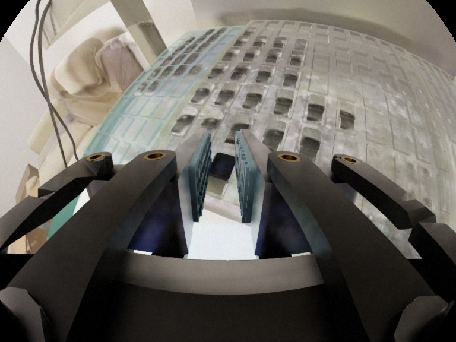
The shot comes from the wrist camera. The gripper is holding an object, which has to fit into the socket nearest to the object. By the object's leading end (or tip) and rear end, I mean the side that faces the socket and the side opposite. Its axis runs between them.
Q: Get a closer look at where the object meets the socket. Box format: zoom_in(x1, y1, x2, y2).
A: zoom_in(170, 130, 300, 260)
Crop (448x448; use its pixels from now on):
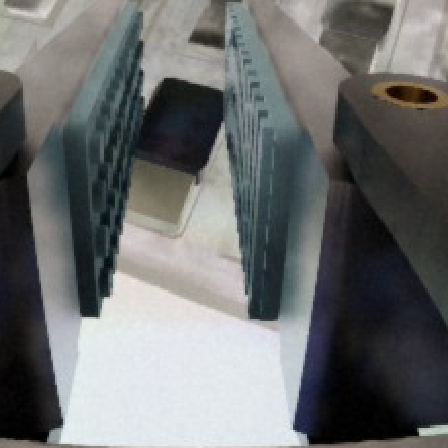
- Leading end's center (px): (172, 161)
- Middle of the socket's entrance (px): (168, 147)
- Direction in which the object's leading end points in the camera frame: [-0.01, 0.52, 0.85]
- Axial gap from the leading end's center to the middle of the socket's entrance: 4.9 mm
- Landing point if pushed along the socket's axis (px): (179, 171)
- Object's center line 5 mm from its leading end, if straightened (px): (165, 150)
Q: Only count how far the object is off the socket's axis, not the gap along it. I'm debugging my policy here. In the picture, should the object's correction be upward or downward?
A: Upward
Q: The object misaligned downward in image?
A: Yes
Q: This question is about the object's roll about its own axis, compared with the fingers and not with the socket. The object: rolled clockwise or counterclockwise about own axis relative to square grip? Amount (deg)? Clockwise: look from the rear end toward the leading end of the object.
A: Clockwise, 18.3°
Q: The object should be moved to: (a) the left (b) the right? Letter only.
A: a
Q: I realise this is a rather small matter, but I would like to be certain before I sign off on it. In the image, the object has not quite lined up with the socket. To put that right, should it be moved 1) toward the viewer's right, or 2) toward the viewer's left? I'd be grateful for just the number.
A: 2
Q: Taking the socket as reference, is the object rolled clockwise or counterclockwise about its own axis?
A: Counterclockwise
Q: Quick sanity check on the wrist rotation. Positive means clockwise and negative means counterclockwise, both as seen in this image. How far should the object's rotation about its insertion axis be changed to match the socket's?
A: 5.6°
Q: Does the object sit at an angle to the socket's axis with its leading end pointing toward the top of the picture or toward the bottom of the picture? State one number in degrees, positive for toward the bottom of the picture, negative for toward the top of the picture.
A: +5.8
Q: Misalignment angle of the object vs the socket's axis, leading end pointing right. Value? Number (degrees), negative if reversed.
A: -14.4
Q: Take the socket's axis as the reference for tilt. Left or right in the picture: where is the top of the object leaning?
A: Right
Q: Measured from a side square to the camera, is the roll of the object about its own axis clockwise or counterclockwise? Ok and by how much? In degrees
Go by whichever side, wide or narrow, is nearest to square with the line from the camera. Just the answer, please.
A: Clockwise, 22.0°
